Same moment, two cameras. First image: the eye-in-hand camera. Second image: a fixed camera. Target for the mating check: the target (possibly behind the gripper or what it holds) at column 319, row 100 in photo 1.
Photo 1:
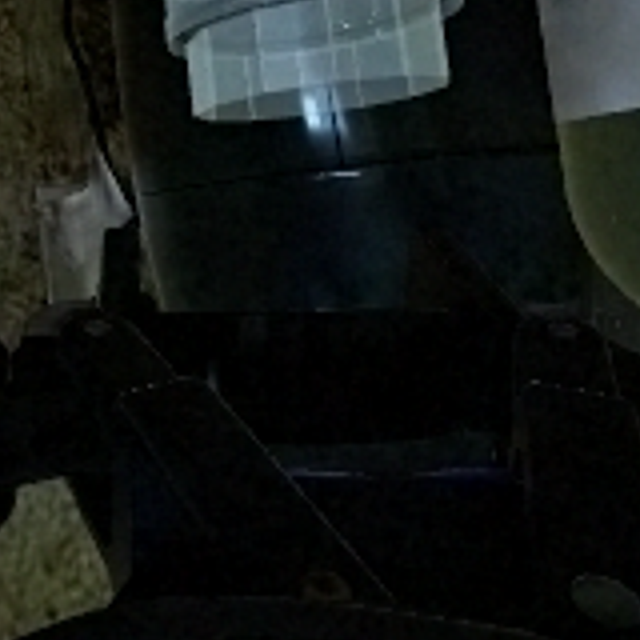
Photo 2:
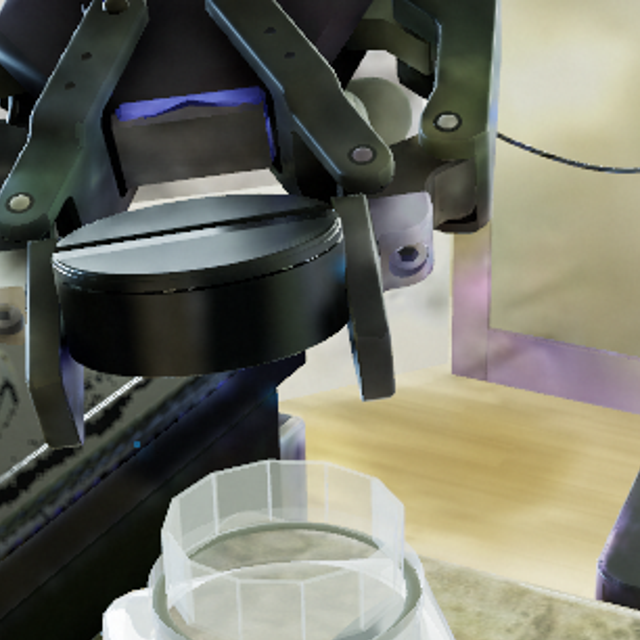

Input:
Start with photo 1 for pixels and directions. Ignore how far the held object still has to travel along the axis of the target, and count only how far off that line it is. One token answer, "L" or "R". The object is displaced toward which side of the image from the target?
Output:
L
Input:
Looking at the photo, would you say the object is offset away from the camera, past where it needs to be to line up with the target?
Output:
No
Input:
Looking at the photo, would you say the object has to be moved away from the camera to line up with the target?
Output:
Yes
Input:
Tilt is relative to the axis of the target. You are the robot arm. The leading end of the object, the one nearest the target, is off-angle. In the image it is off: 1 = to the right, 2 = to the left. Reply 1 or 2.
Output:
1
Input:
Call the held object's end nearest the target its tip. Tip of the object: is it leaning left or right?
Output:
Right.
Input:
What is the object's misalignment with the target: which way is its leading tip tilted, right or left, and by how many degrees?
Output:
Right, 3.6 degrees
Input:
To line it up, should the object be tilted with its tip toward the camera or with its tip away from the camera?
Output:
Tilt it 8.3° with its tip toward the camera.
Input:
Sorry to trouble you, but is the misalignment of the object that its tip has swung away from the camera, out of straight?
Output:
Yes
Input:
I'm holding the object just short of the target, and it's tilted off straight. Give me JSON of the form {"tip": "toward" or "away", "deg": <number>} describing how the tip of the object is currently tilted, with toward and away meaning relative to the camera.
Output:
{"tip": "away", "deg": 8.3}
